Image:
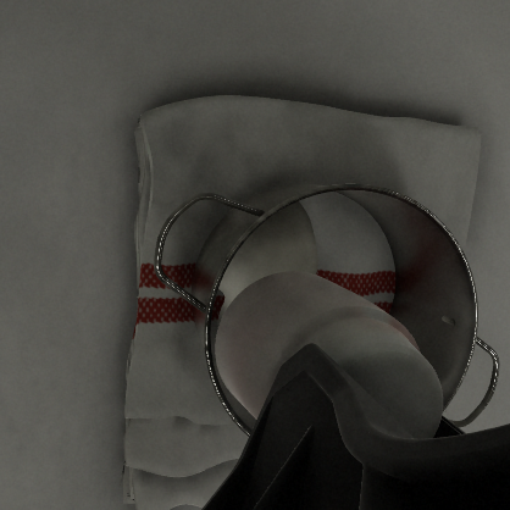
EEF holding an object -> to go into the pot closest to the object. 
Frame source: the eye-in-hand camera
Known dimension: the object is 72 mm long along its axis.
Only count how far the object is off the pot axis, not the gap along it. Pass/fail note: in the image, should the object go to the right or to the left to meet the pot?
To the right

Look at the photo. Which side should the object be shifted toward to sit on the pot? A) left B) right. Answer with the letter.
B

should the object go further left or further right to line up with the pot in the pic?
further right
